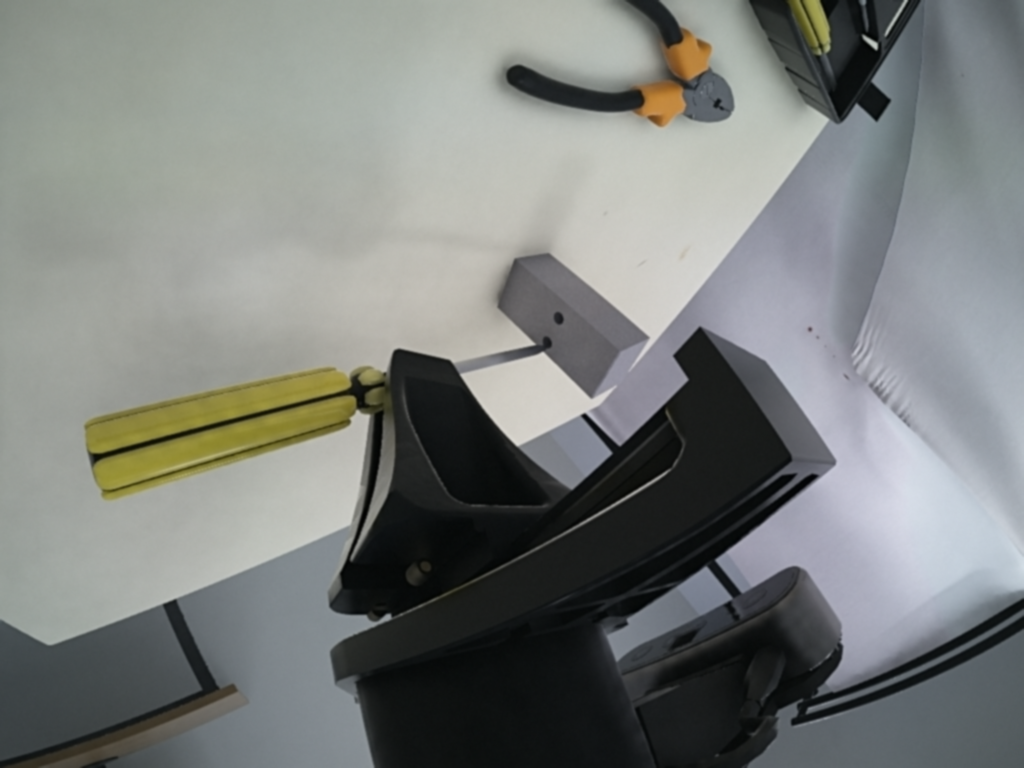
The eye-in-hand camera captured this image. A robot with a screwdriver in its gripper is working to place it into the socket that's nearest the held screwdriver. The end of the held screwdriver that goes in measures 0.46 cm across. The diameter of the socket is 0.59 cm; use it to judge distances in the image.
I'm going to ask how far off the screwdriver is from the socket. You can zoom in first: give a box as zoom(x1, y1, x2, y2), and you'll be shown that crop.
zoom(480, 290, 580, 390)
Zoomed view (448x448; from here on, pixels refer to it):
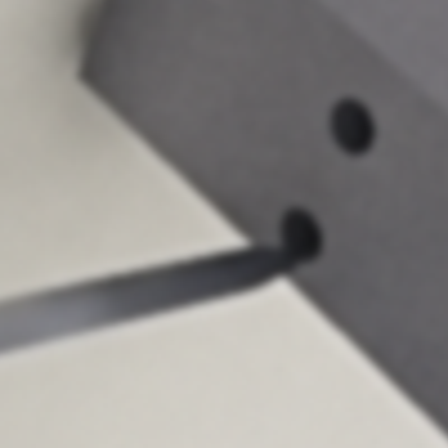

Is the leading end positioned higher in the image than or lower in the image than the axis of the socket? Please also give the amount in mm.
2.0 mm lower

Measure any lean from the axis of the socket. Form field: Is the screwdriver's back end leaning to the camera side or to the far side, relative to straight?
The back end leans 12.7° to the camera side.

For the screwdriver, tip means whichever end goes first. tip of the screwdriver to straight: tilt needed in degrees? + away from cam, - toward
-12.7°

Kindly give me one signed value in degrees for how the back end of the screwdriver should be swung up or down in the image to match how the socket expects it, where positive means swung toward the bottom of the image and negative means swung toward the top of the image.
+4.2°

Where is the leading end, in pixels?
(295, 258)

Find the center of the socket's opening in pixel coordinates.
(301, 235)

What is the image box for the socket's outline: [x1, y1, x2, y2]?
[279, 207, 322, 263]

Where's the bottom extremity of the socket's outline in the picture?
(311, 262)

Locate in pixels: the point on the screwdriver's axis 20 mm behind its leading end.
(182, 284)

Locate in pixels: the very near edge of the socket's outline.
(320, 228)

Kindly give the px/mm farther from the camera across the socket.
6.9

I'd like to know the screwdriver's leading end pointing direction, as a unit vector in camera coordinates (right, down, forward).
[0.59, -0.19, 0.78]

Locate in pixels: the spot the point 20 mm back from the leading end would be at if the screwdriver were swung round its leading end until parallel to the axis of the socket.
(155, 310)

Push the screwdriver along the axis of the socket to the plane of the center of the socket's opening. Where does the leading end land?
(306, 254)
